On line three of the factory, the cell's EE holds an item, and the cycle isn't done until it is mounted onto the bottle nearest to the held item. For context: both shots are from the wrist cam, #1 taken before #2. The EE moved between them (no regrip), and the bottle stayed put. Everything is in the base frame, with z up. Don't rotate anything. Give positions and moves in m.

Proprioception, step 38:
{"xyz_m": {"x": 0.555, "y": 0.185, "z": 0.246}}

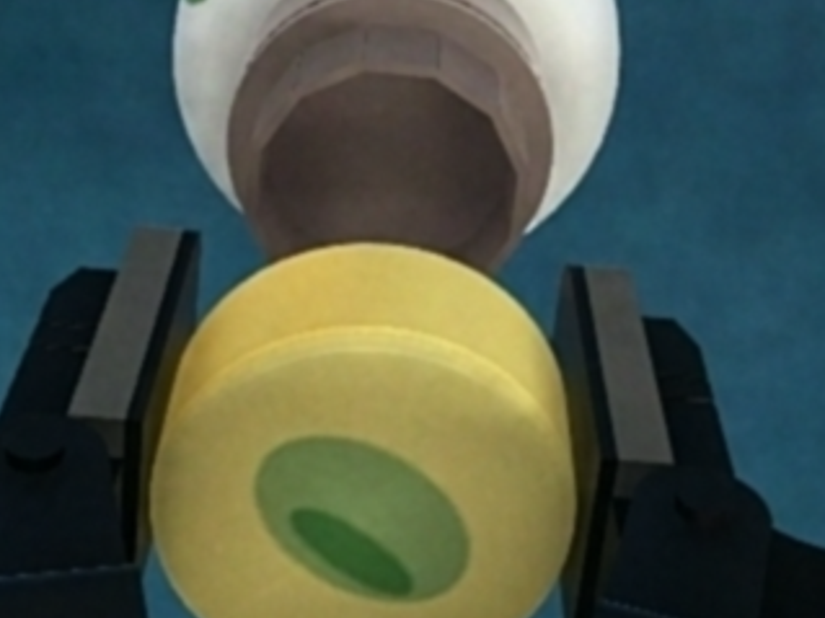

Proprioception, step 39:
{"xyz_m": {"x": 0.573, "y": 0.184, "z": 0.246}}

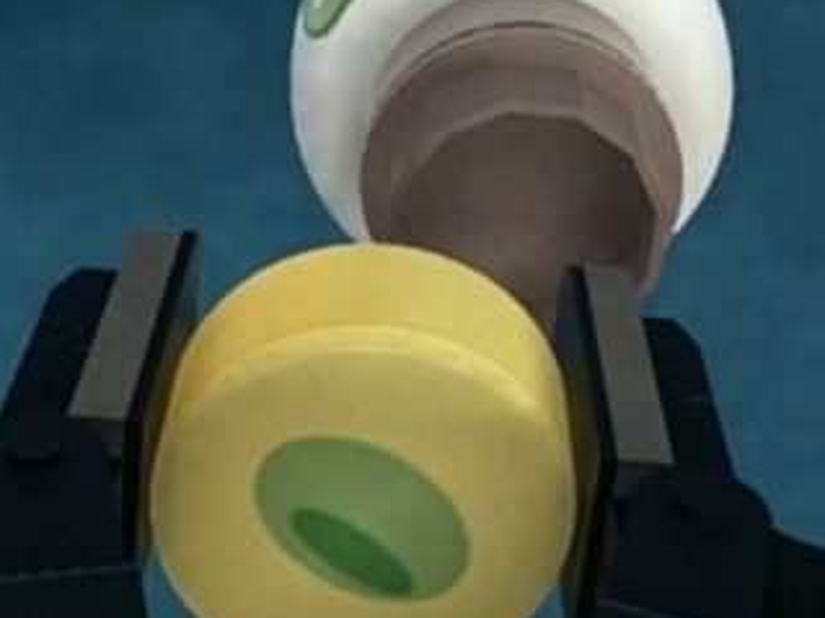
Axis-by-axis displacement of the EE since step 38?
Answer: {"x": 0.018, "y": -0.001, "z": 0.000}
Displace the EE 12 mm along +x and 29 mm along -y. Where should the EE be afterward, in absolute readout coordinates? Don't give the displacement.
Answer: {"x": 0.585, "y": 0.155, "z": 0.246}
